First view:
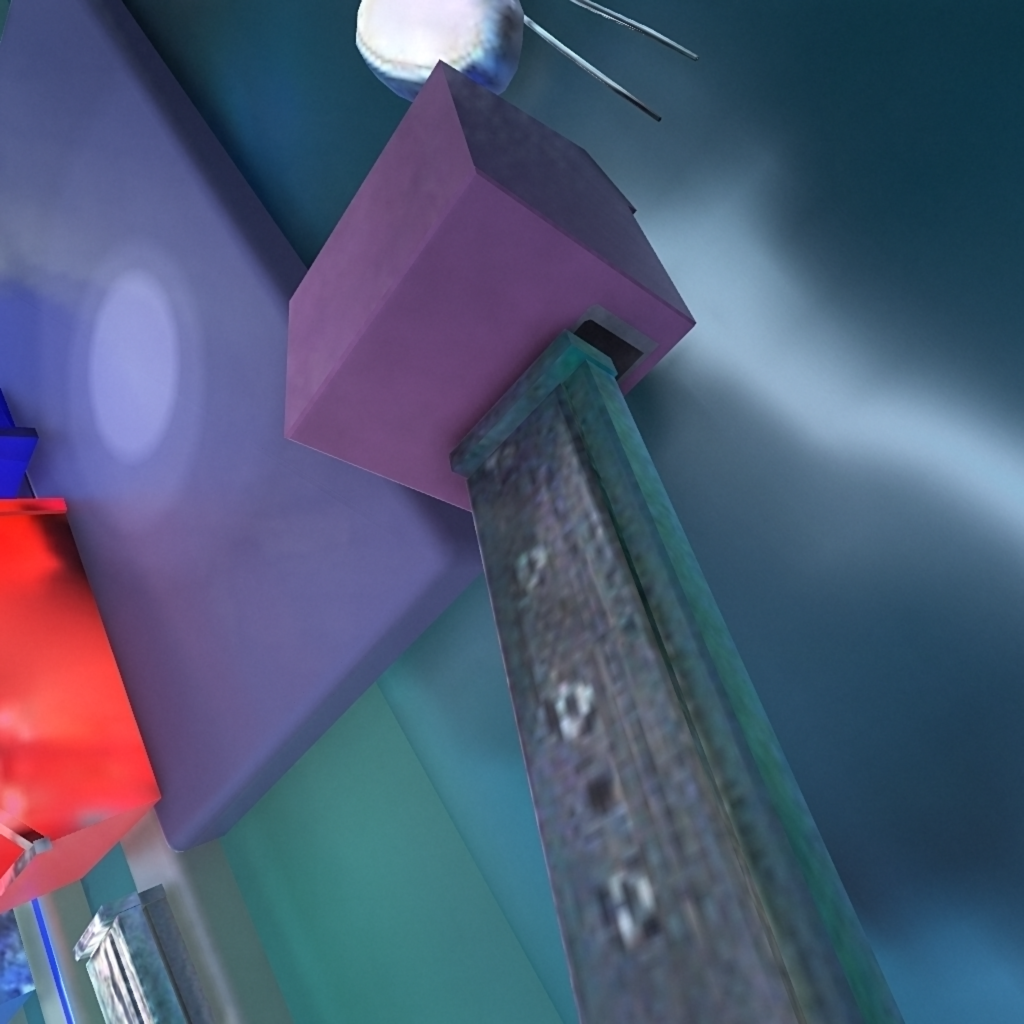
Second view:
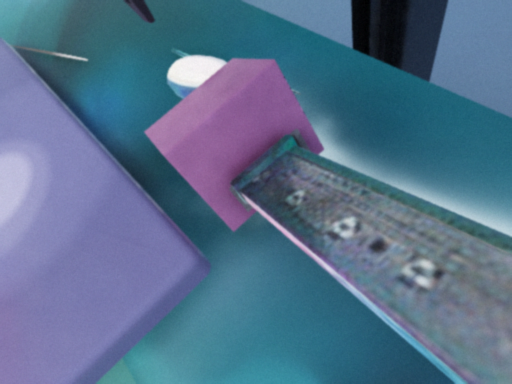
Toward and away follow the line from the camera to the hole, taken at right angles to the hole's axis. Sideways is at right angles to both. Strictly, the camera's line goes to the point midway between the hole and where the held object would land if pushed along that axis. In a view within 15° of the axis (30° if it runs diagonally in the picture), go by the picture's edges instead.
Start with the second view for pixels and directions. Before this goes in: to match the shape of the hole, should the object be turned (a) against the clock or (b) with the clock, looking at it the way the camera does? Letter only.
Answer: a
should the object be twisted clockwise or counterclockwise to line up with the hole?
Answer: counterclockwise
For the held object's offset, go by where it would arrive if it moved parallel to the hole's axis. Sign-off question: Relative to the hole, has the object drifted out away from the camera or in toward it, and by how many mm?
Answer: In toward the camera, 7 mm
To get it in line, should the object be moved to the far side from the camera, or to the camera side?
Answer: To the far side from the camera, 7 mm.
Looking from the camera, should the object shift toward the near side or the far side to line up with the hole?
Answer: Far side
